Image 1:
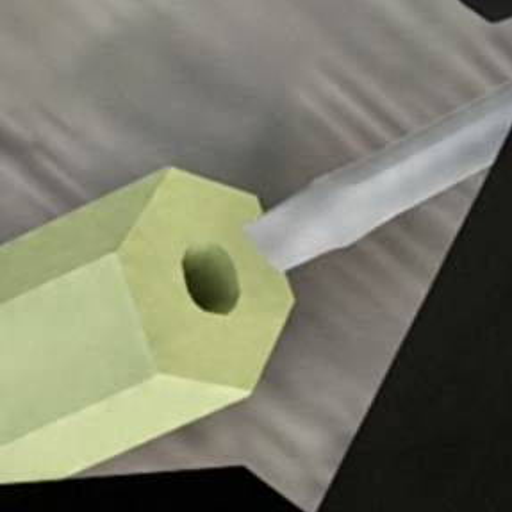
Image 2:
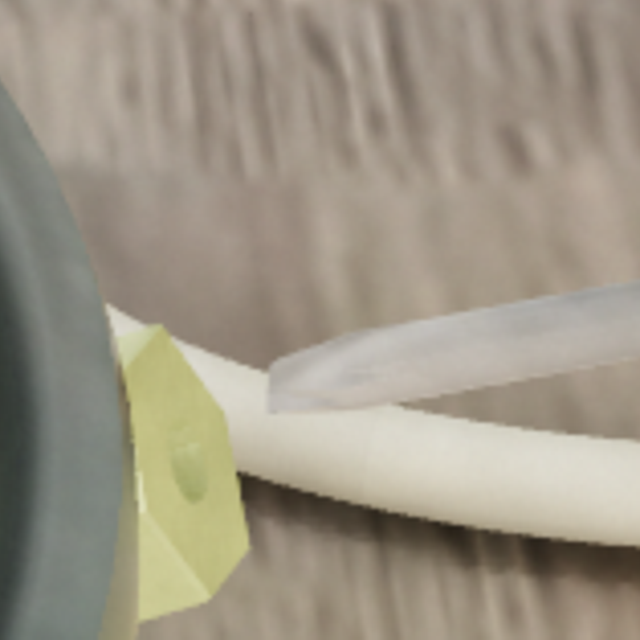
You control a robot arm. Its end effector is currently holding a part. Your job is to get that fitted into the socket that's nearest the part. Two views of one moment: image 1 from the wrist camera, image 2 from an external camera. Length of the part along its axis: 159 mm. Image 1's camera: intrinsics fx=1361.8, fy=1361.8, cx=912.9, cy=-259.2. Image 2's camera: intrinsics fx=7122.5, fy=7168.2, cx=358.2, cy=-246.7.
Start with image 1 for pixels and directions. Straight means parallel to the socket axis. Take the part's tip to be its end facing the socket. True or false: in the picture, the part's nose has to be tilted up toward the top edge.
True
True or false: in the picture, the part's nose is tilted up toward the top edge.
False
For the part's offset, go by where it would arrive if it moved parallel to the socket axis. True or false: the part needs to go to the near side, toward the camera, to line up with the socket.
False
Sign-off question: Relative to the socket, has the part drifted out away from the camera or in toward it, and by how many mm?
In toward the camera, 3.5 mm
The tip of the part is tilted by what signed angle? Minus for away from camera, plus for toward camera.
+7°
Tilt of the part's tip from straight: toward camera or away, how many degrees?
Toward, 7°
